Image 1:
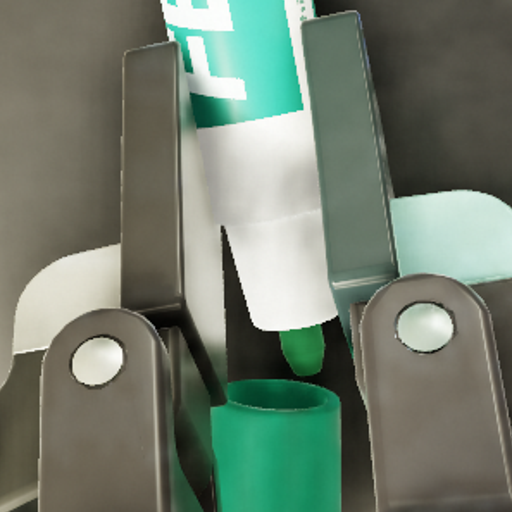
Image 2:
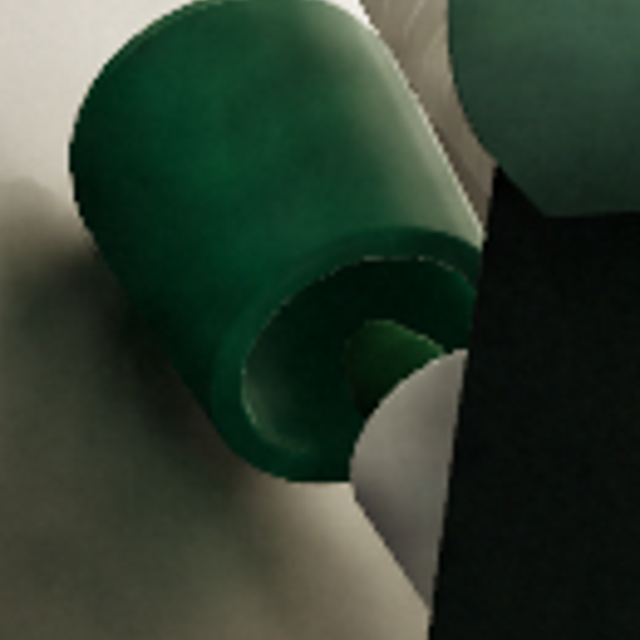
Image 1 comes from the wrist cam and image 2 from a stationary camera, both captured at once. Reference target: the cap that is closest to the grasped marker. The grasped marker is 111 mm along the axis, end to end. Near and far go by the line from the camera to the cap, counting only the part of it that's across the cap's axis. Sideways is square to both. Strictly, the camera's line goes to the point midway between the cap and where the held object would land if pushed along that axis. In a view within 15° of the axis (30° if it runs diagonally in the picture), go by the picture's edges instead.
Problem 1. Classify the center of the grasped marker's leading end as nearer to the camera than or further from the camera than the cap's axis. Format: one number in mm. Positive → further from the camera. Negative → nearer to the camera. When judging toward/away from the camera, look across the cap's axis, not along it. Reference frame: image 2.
-4.1
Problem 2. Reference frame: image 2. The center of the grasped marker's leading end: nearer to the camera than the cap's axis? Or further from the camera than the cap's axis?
nearer
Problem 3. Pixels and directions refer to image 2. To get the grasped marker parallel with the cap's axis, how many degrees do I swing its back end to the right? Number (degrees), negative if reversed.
-6
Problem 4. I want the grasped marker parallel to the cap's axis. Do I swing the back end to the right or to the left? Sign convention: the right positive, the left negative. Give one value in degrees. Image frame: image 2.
-6
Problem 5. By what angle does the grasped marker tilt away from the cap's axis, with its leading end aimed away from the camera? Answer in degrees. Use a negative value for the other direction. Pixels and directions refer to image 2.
-12
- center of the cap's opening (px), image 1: (276, 394)
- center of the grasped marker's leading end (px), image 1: (308, 373)
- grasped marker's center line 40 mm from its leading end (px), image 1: (246, 53)
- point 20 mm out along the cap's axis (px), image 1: (284, 236)
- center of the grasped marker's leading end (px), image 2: (366, 342)
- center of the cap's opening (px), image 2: (366, 361)
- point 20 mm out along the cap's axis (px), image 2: (515, 591)
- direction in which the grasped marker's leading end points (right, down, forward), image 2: [-0.55, -0.62, 0.55]
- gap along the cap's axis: 3.5 mm
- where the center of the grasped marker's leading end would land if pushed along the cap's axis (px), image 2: (342, 305)
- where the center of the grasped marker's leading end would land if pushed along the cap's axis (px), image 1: (306, 400)
